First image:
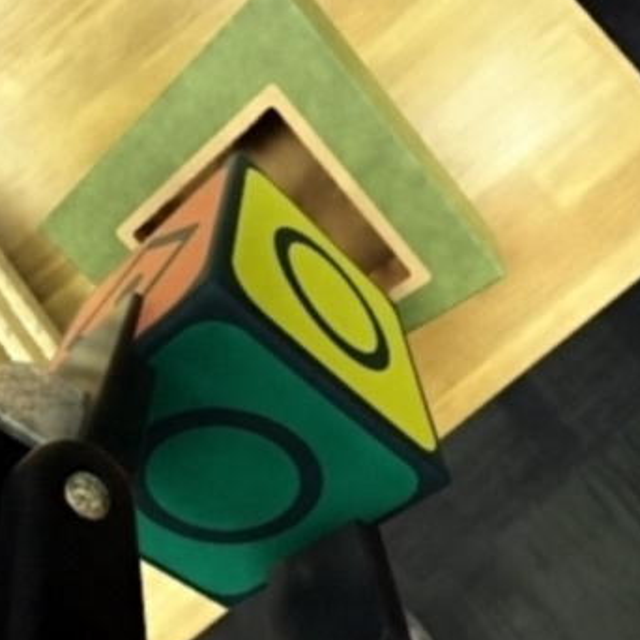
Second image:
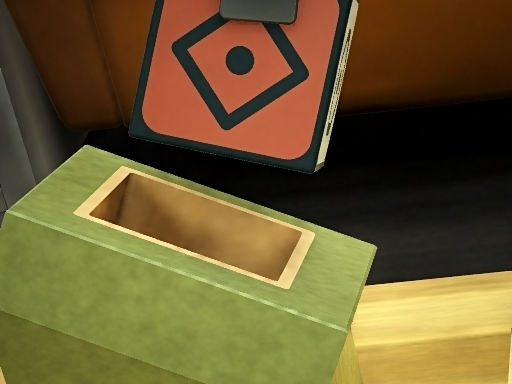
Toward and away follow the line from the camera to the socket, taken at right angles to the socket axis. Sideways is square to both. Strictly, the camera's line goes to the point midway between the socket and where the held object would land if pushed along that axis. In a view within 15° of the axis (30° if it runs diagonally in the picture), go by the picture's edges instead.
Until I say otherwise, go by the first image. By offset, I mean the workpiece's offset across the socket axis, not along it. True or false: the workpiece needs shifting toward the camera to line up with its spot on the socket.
True
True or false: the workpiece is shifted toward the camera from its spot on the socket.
False
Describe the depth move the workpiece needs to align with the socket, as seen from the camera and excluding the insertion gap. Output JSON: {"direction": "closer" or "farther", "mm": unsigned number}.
{"direction": "closer", "mm": 2.1}
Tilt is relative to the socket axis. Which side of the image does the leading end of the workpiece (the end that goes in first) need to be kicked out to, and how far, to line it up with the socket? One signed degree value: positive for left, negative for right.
-12.8°
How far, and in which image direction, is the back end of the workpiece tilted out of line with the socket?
12.8° to the right
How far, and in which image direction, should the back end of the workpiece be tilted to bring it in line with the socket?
12.8° to the left
